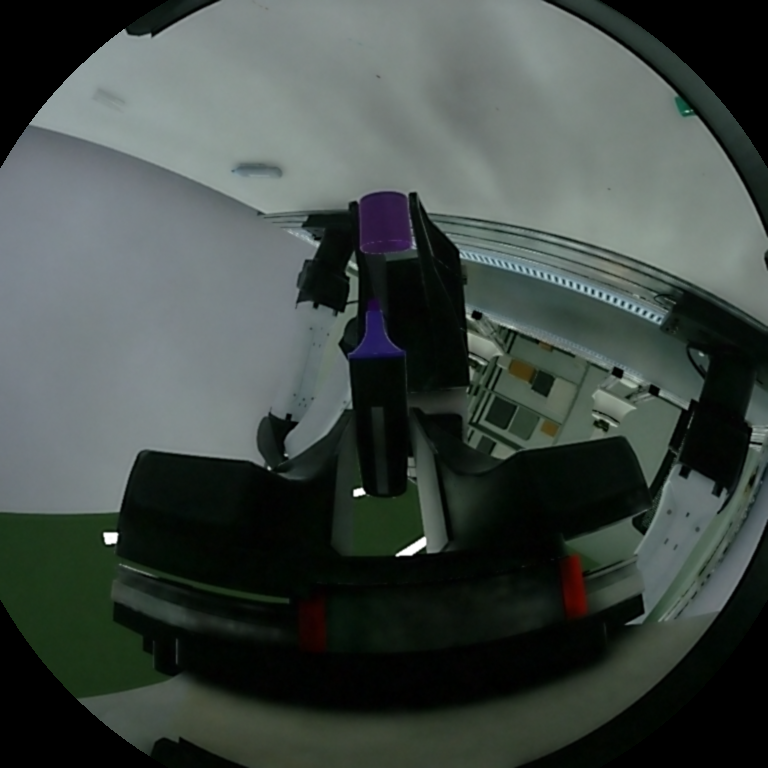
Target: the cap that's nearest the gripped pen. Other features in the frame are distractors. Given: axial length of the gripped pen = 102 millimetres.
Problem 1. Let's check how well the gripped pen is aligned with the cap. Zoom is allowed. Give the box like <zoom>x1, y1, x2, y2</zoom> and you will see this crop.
<zoom>290, 210, 460, 380</zoom>
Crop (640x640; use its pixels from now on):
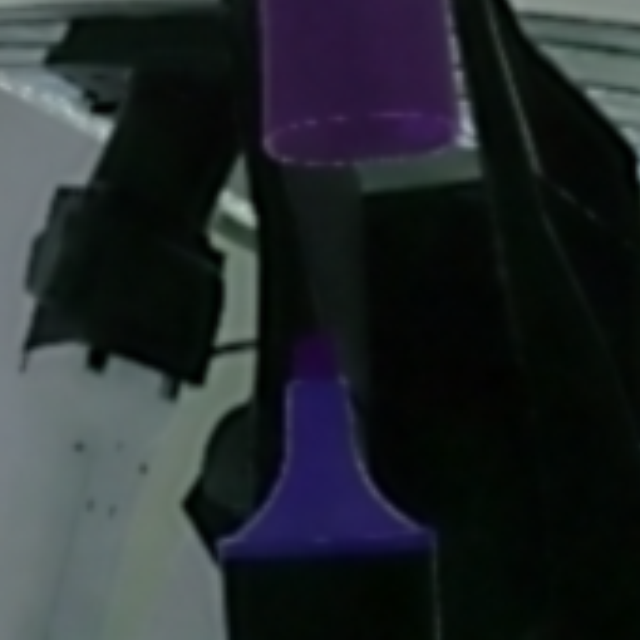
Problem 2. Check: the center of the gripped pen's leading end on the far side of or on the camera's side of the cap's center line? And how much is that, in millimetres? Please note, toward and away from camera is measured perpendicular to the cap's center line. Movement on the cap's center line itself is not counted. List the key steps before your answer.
Leading end at (315, 330), cap at (363, 140)
Gap along the axis ≈ 28.5 mm
Pushed straight in, it lands at (305, 126)
Its miss has a component of 16.5 px towards the camera
Scale that way ≈ 3.01 px/mm
Offset = 16.5 / 3.01 = 5.5 mm
Final answer: camera's side, 5.5 mm
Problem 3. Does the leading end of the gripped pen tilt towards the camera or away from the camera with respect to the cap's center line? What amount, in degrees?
towards, 8 deg
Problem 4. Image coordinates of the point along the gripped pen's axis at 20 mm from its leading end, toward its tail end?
(323, 488)
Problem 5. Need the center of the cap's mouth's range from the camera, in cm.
16.0 cm
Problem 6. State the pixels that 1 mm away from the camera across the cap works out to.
2.9
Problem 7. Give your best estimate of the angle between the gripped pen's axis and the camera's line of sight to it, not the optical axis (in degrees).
84 deg
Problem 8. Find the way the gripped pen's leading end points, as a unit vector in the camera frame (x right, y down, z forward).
[-0.05, -0.98, -0.17]
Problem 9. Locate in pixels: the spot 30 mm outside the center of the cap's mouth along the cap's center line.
(375, 349)
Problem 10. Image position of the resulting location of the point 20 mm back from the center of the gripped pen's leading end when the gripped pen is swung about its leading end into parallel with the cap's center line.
(322, 487)
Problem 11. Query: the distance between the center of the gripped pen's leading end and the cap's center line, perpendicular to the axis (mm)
9.4 mm
